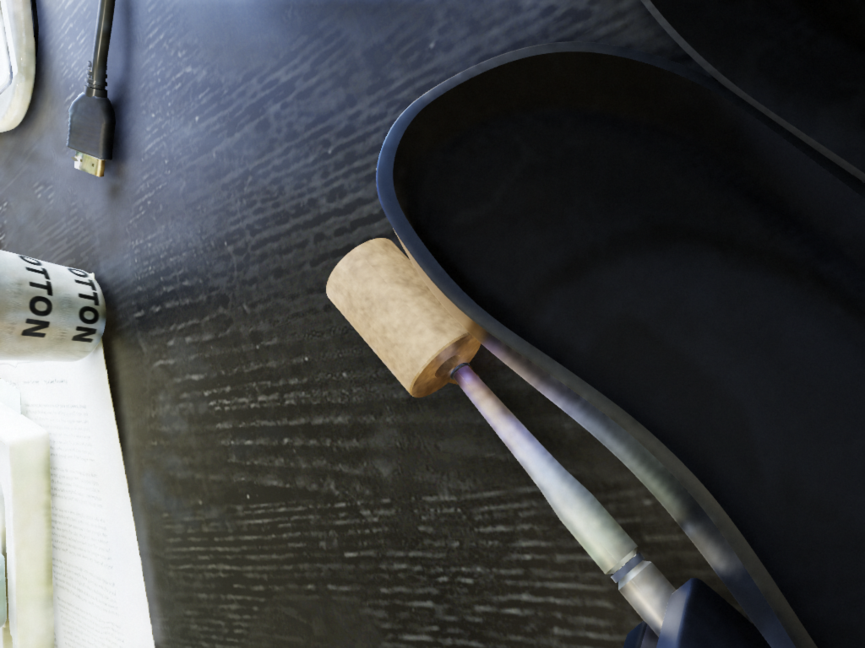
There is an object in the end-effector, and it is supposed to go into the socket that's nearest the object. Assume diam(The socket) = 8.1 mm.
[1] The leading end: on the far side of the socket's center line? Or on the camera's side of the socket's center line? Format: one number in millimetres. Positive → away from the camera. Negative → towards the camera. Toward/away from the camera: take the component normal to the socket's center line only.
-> 7.7
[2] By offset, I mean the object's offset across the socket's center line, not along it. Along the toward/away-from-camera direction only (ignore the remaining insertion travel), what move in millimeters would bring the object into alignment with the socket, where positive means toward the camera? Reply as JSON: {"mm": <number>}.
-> {"mm": 7.7}
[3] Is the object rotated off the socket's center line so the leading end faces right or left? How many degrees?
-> Right, 2 degrees
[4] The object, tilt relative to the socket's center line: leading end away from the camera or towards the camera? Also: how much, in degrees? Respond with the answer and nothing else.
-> Away, 5 degrees
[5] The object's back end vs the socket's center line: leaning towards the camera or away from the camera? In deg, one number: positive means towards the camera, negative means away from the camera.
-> 5
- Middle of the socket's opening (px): (447, 366)
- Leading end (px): (458, 370)
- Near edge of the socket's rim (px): (443, 362)
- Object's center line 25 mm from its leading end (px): (521, 442)
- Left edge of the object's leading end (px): (449, 377)
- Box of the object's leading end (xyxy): [449, 361, 468, 378]
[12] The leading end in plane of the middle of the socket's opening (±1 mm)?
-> Yes
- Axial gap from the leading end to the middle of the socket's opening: 0.4 mm
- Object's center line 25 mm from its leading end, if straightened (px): (524, 442)
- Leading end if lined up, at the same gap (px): (448, 367)
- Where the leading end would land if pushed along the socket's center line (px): (458, 369)
